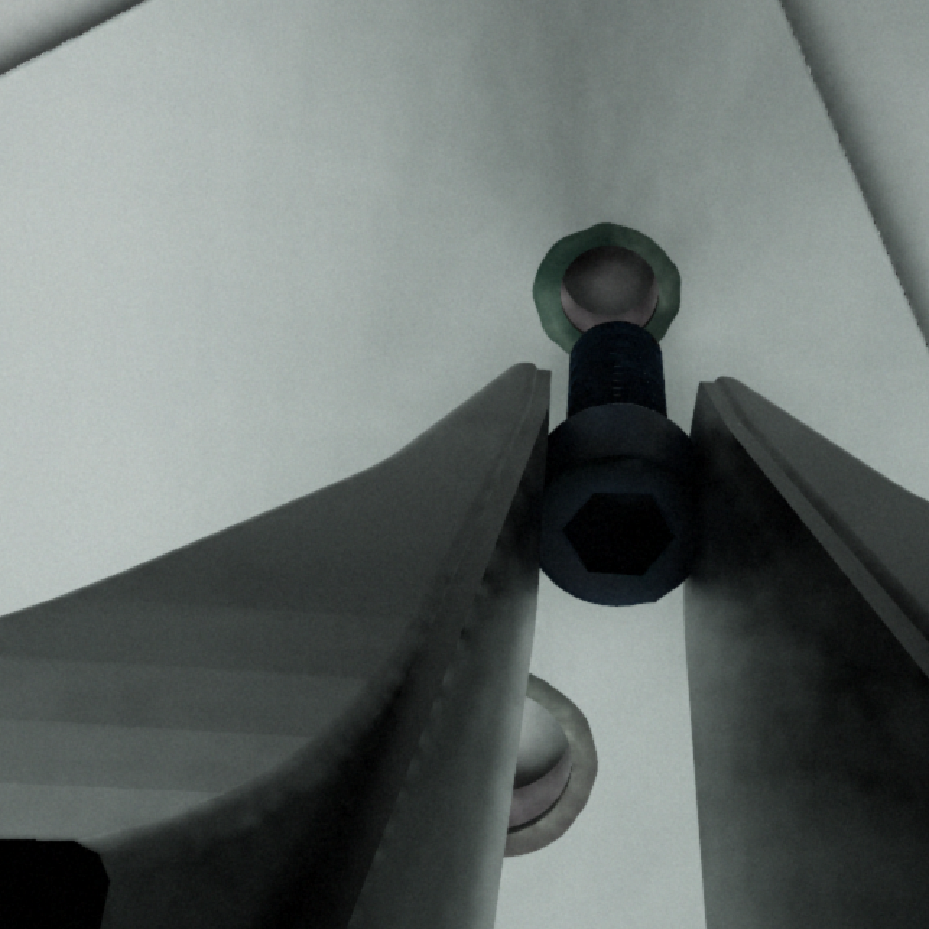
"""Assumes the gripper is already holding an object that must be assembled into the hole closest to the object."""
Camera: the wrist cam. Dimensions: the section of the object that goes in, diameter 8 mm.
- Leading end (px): (616, 361)
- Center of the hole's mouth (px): (609, 294)
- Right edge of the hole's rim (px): (659, 293)
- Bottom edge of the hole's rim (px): (610, 342)
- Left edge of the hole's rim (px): (559, 294)
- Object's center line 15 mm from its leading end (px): (617, 443)
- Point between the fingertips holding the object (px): (611, 414)
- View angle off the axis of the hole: 13 degrees
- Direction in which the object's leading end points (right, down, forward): [-0.03, -0.46, 0.89]
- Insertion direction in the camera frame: [-0.04, -0.31, 0.95]
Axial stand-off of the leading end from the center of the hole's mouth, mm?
Hard to tell when looking along the axis: about 4 to 18 mm. A side view would help.
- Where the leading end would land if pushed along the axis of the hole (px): (614, 340)
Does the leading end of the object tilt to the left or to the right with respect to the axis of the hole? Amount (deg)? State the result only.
1 degree right
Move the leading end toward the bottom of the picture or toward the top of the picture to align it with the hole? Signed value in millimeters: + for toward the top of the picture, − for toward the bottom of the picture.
4.4
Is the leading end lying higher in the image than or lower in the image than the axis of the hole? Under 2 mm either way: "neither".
Lower
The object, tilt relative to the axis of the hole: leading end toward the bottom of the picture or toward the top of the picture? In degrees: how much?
9 degrees up
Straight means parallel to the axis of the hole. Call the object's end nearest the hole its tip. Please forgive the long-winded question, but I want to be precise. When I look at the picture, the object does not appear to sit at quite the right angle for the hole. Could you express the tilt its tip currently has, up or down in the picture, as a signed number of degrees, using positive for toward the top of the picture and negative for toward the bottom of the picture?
+9°
